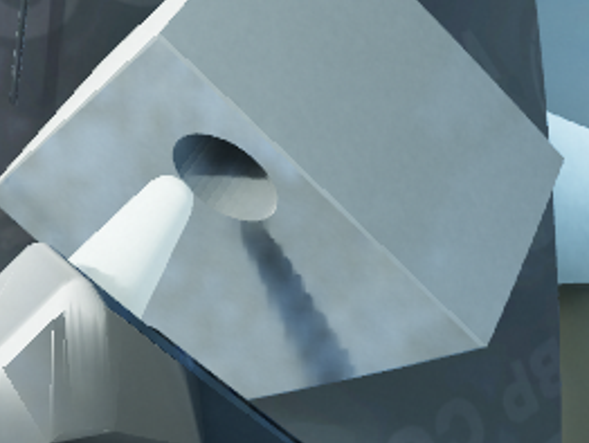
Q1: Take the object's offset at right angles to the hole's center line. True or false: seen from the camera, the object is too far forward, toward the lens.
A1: True

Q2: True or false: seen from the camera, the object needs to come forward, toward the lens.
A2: False

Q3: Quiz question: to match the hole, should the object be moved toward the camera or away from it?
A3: Away from it

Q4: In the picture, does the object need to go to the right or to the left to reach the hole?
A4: It needs to go to the right.

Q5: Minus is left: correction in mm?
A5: 4 mm

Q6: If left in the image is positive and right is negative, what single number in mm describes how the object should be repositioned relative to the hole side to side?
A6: -4 mm
